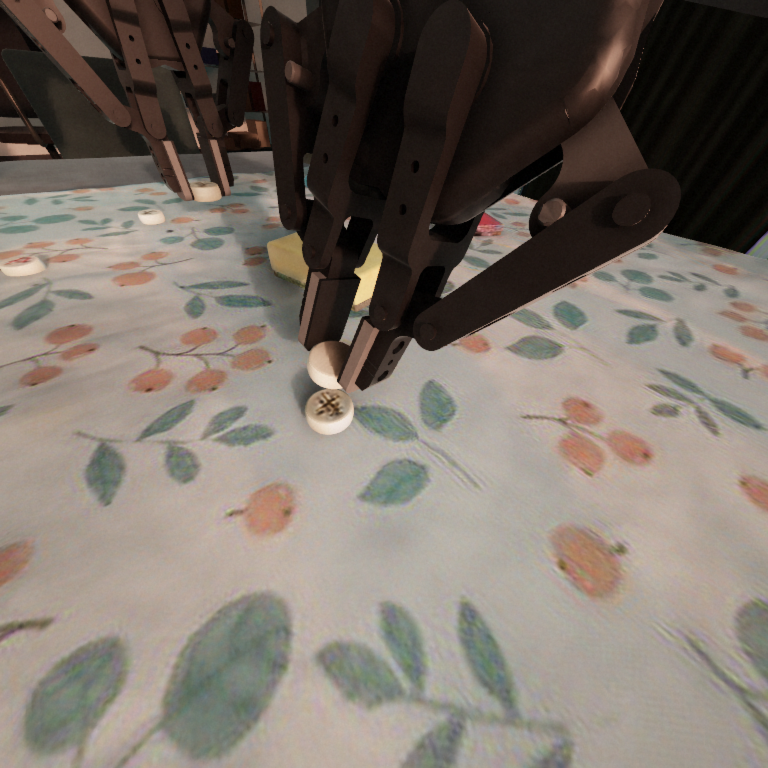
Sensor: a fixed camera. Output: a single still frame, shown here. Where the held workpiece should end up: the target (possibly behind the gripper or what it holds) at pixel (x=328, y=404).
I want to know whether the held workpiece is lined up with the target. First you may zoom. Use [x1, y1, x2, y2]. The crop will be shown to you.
[280, 340, 410, 470]
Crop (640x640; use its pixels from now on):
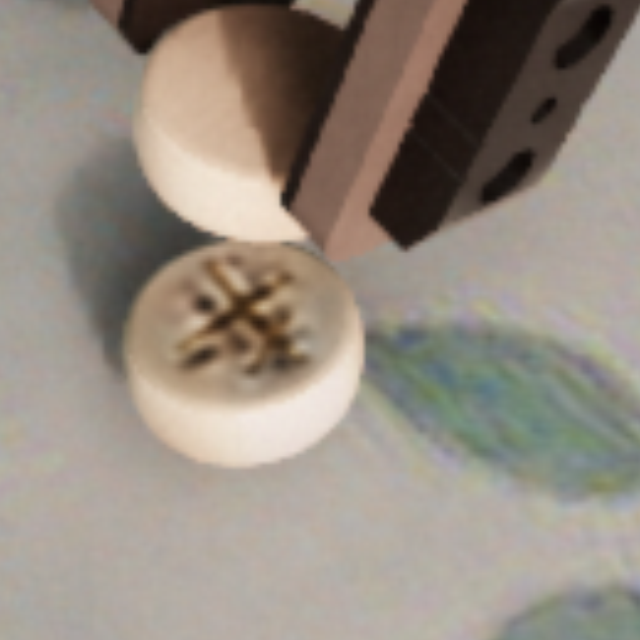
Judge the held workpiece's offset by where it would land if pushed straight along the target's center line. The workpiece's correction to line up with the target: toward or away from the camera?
Toward
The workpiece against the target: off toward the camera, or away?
away
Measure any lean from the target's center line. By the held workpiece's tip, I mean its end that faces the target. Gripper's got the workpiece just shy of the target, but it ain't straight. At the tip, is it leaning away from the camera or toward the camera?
Away
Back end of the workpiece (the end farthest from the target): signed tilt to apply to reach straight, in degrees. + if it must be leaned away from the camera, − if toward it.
7°
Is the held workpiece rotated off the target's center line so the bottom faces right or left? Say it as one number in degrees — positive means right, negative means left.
-9
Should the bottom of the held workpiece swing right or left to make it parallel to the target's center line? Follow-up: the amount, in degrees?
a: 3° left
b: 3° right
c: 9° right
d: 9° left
c
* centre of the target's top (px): (240, 317)
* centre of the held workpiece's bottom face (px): (259, 152)
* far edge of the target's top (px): (231, 233)
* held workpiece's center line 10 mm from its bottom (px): (268, 85)
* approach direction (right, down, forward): [-0.06, 0.69, 0.72]
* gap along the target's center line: 13.5 mm
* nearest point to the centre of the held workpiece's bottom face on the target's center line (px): (228, 228)
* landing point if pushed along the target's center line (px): (268, 242)
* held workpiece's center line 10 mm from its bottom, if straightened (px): (251, 77)
